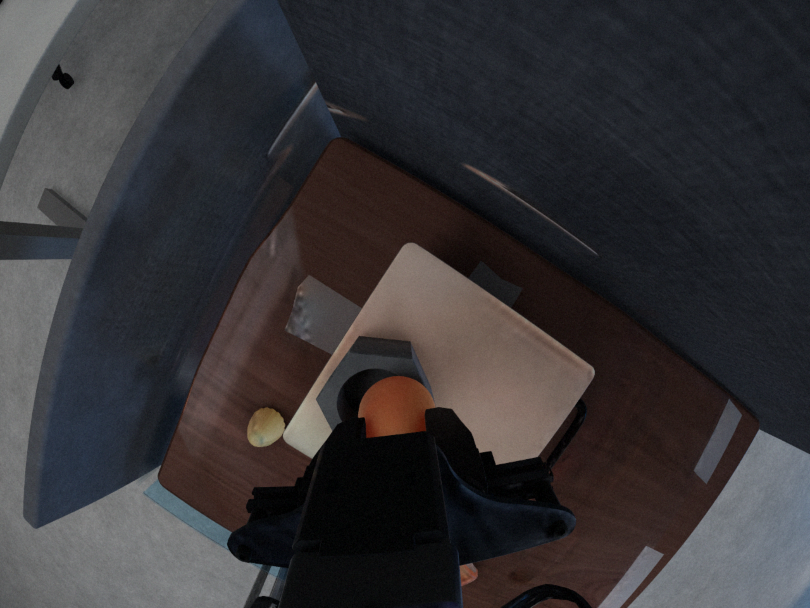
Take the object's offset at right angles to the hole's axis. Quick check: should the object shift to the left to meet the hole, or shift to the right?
It should shift to the left.
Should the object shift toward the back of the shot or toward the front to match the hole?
Toward the front
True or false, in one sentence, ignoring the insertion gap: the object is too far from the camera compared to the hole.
True, it is too far from the camera.
